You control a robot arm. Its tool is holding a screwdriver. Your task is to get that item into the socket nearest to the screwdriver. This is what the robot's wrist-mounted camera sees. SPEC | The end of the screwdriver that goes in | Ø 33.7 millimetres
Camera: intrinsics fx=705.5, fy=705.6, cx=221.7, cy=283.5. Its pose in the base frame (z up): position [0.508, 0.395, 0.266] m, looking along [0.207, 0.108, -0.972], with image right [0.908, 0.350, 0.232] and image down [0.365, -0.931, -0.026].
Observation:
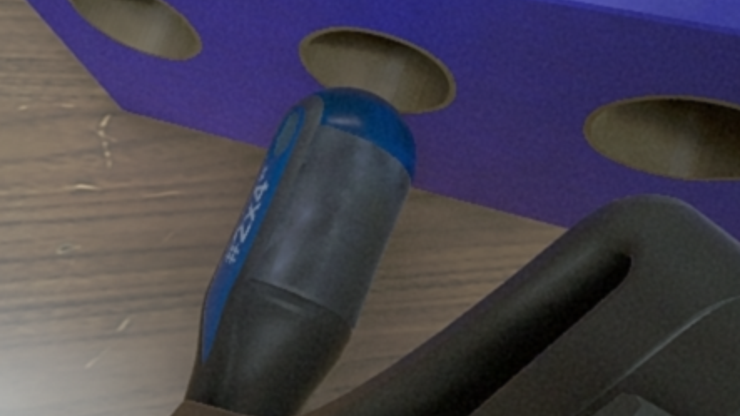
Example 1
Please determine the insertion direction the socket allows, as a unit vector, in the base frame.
[0.00, 1.00, 0.00]
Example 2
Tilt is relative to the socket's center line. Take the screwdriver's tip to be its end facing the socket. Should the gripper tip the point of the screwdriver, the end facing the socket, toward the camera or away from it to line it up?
Toward the camera
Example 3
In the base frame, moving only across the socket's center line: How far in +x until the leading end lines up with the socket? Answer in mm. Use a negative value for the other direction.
-1
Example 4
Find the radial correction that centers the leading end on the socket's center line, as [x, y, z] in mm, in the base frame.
[-0.8, 0.0, 1.7]
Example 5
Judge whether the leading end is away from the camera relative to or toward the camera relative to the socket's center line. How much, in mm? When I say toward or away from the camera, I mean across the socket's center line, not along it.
2 mm away
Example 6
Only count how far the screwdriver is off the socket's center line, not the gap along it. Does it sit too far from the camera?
Yes.
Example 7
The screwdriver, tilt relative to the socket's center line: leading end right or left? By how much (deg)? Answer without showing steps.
2 deg right
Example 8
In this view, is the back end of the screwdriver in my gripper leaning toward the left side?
Yes
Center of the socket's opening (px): x=375, y=73
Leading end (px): x=366, y=102
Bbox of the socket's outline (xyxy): [304, 30, 449, 110]
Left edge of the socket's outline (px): x=304, y=50
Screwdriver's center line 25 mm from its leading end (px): x=327, y=196
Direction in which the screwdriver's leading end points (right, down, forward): [0.39, -0.91, 0.16]
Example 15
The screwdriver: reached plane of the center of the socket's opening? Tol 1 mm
No
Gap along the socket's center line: 7 mm
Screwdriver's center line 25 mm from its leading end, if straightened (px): x=330, y=199
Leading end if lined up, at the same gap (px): x=366, y=99
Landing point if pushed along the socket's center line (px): x=375, y=77
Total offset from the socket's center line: 2 mm
